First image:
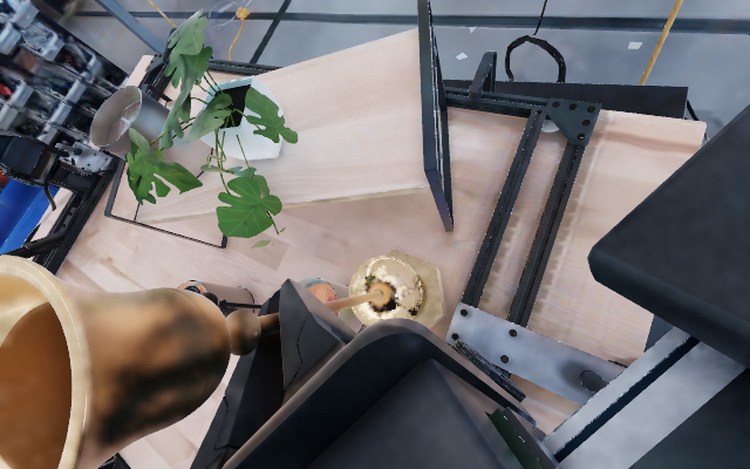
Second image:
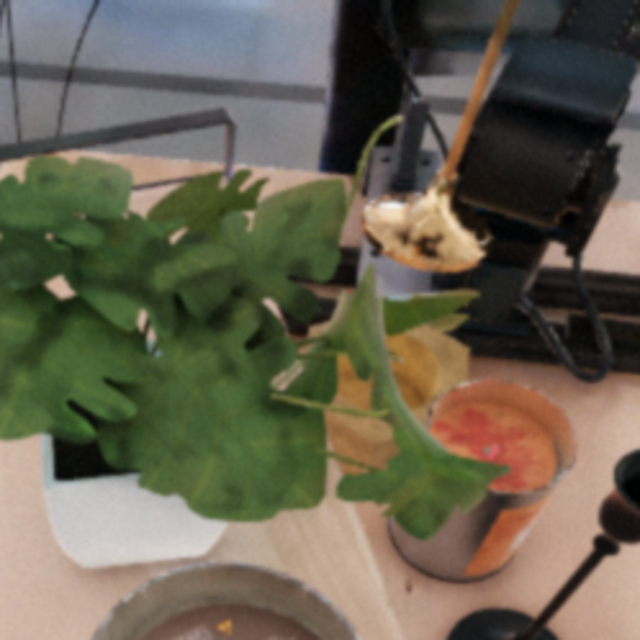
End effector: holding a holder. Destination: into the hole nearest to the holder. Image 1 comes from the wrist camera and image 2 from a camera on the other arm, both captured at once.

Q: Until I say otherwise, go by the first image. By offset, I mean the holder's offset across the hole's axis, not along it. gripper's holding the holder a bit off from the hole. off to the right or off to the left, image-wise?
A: to the right
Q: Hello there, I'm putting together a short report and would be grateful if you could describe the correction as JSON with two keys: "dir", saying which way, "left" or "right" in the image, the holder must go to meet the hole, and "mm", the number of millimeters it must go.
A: {"dir": "left", "mm": 8.8}
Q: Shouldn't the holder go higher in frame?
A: Yes
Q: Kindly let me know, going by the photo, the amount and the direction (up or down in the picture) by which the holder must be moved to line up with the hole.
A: Up, 6.2 mm
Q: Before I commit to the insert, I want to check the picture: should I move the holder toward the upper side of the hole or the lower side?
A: Move it toward the upper side in the picture.
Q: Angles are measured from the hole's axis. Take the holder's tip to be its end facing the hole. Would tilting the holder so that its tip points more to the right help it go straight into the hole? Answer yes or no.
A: yes
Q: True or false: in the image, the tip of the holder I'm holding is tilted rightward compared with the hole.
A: False
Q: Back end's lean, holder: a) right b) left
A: a
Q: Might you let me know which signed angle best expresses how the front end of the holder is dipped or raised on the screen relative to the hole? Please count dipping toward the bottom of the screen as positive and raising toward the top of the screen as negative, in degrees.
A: -8.2°
